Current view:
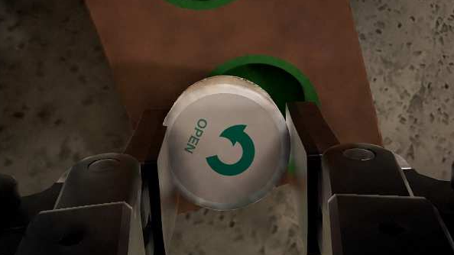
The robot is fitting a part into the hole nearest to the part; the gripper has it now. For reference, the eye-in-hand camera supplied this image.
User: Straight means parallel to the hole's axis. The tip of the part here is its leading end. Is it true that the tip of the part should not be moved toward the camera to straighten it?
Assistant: No

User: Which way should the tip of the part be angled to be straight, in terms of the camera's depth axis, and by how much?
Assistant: Toward the camera, 6.5°

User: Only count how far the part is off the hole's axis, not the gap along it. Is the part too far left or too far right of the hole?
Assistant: left

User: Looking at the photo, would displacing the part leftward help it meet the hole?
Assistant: No
